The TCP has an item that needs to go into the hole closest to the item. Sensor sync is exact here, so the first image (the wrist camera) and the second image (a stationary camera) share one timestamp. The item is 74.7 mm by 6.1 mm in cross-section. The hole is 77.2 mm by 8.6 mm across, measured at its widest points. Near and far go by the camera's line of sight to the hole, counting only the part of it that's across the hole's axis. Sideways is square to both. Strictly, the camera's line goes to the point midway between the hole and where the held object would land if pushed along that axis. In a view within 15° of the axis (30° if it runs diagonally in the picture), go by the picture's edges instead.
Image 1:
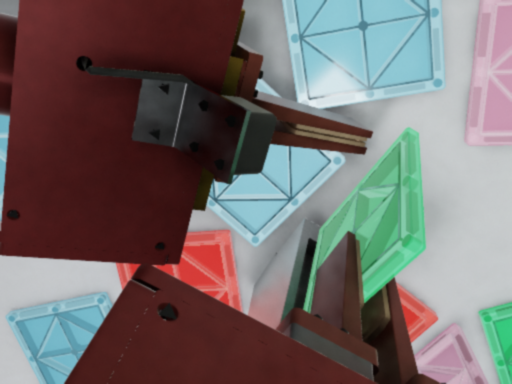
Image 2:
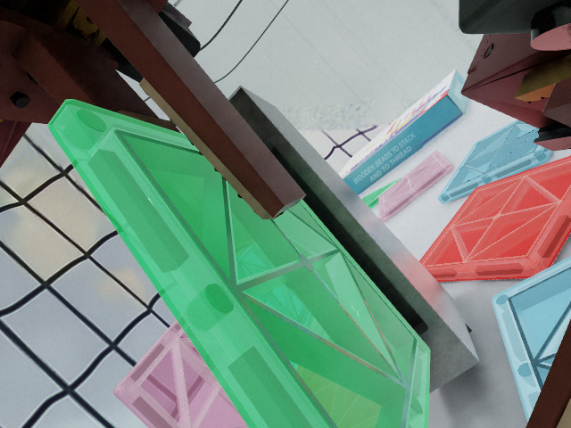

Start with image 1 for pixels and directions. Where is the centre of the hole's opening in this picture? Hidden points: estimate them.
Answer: [305, 292]

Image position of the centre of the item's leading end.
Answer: [314, 283]

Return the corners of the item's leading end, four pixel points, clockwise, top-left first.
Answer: [319, 229], [328, 235], [307, 352], [295, 346]

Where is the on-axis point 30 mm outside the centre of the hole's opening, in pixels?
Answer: [341, 252]

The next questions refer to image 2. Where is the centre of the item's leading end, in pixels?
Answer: [337, 254]

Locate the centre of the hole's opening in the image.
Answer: [334, 236]

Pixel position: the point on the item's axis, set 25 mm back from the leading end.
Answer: [313, 264]

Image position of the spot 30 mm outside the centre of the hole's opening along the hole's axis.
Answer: [309, 251]

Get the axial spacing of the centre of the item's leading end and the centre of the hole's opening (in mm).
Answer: 3.0 mm

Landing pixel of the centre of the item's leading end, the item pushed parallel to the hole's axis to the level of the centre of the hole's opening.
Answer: [339, 252]

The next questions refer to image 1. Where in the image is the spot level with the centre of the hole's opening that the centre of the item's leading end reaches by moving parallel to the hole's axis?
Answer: [310, 287]

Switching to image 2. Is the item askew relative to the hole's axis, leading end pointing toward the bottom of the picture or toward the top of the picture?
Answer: down

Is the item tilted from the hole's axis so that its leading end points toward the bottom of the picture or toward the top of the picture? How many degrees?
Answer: down, 3 degrees

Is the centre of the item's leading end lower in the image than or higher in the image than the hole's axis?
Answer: lower

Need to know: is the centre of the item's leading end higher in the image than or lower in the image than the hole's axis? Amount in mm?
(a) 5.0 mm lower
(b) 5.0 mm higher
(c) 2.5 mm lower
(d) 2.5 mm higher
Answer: a

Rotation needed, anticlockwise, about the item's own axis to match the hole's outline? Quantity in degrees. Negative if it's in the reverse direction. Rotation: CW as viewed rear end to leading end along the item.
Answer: -1

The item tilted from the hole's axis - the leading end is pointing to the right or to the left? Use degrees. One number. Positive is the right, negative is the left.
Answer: +3

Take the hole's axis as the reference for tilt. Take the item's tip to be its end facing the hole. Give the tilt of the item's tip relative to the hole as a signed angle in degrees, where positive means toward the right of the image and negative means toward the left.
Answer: +3°
